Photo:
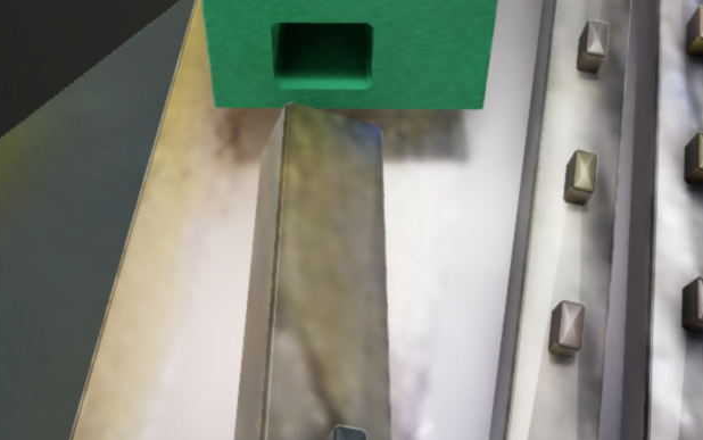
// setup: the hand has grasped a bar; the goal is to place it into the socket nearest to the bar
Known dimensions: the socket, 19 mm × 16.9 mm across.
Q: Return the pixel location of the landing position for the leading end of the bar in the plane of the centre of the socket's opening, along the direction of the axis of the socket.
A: [323, 73]

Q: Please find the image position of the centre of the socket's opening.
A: [322, 57]

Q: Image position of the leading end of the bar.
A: [321, 138]

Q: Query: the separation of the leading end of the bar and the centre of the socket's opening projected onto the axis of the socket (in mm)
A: 17.0 mm

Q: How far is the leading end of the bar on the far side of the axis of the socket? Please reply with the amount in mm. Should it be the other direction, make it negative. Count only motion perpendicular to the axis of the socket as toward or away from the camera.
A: +4.4

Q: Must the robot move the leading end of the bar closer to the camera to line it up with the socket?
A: yes

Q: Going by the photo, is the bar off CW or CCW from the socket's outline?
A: It's off 20° CW.

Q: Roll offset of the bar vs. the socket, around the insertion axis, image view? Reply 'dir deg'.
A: cw 20

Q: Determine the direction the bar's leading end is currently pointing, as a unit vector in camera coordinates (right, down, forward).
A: [0.03, -0.67, 0.75]

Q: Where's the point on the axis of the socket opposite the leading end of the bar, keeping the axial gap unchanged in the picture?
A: [320, 121]

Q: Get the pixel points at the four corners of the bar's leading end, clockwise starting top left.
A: [287, 96], [384, 122], [352, 177], [260, 153]

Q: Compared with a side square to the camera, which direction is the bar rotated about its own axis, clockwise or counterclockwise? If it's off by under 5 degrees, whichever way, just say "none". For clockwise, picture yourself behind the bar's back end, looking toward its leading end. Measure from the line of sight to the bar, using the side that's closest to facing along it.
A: clockwise

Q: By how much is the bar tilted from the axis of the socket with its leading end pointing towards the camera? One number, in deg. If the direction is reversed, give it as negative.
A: +1
